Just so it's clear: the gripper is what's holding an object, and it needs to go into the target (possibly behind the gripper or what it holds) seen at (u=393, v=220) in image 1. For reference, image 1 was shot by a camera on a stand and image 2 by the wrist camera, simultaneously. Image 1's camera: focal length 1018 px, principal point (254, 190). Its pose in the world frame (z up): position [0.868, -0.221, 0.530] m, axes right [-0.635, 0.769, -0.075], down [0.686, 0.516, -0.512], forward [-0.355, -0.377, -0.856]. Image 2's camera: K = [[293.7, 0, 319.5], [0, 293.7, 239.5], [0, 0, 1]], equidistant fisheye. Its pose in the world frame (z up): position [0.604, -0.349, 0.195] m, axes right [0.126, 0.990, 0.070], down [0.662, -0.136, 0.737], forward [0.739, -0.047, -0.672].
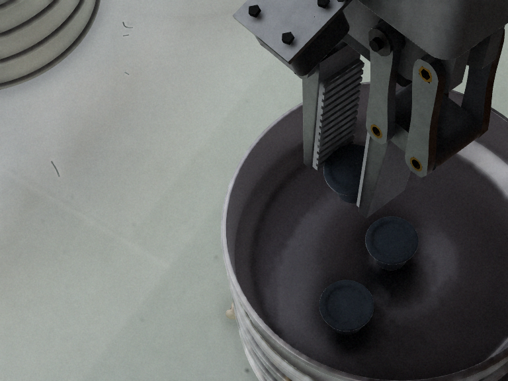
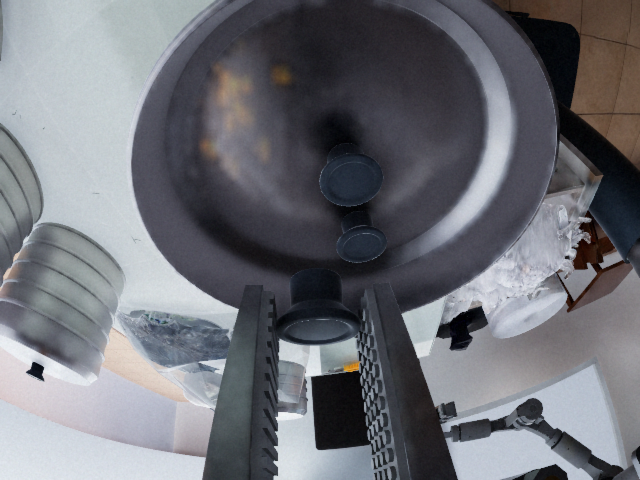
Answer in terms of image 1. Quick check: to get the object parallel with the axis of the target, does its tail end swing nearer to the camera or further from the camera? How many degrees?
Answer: further, 2°
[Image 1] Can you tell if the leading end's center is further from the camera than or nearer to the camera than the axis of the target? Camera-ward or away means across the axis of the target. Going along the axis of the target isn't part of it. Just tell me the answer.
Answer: further
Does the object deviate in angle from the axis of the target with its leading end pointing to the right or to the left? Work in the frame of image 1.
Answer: right
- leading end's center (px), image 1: (354, 187)
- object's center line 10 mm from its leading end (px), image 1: (353, 176)
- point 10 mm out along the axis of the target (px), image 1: (394, 209)
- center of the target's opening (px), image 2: (363, 221)
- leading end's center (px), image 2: (315, 281)
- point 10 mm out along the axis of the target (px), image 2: (368, 243)
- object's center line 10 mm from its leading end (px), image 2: (317, 311)
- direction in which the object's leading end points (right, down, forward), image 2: [-0.05, -0.78, 0.62]
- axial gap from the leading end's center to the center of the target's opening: 17.8 mm
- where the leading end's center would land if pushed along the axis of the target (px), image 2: (312, 239)
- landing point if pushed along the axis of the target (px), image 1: (354, 207)
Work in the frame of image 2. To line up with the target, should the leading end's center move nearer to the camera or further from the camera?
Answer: nearer
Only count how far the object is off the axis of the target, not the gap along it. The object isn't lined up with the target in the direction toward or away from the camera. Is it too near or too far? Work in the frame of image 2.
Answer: Too far
